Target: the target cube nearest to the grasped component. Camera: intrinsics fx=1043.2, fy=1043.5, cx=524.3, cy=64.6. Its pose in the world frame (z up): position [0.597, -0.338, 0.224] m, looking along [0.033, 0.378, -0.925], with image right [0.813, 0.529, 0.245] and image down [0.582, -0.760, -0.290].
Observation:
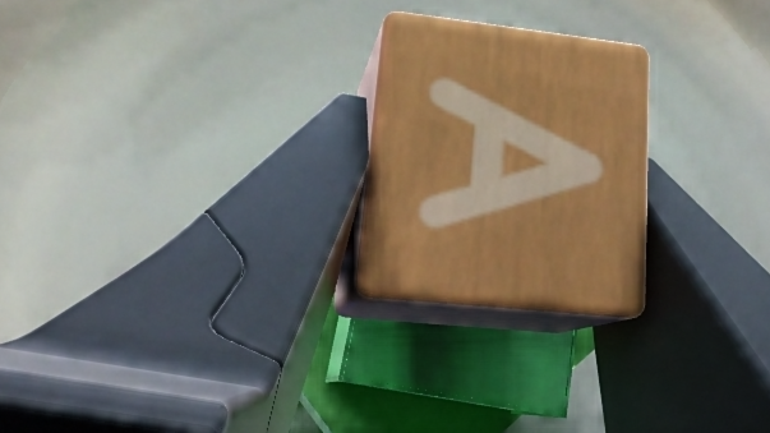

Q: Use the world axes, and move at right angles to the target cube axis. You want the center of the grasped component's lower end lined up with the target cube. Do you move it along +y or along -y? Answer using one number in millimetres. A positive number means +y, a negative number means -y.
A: -4.4
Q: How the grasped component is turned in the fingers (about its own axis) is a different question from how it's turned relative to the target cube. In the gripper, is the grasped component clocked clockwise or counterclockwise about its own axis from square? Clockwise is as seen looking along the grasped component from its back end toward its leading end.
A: counterclockwise
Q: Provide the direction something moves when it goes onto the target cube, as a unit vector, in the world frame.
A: [0.00, 0.00, -1.00]
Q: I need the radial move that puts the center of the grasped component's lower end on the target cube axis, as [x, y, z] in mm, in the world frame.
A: [7.8, -4.4, 0.0]
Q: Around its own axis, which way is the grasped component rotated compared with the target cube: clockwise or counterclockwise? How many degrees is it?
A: counterclockwise, 6°
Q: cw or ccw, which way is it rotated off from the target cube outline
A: ccw
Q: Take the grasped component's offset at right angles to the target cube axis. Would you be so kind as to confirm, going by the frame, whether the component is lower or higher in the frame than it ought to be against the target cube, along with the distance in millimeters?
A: Higher, 8.0 mm
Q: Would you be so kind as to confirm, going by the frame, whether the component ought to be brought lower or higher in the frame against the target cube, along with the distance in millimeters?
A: Lower, 8.0 mm
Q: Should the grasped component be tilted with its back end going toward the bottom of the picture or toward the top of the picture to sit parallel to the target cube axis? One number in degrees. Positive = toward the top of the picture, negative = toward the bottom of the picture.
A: 0
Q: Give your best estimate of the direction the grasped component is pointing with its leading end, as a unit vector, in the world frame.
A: [0.00, -0.01, -1.00]
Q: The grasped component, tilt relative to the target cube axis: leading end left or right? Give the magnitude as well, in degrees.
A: 0°
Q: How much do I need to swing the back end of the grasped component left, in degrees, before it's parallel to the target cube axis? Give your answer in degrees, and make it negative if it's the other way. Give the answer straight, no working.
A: 0
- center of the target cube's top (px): (474, 281)
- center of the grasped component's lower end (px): (460, 208)
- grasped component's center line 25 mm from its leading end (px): (505, 168)
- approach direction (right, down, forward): [-0.25, 0.29, 0.93]
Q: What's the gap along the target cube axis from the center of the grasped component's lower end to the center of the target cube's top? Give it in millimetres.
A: Can't tell exactly when looking along the axis: roughly 4 to 19 mm. A side view would help.
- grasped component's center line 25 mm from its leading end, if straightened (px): (505, 169)
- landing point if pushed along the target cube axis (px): (445, 221)
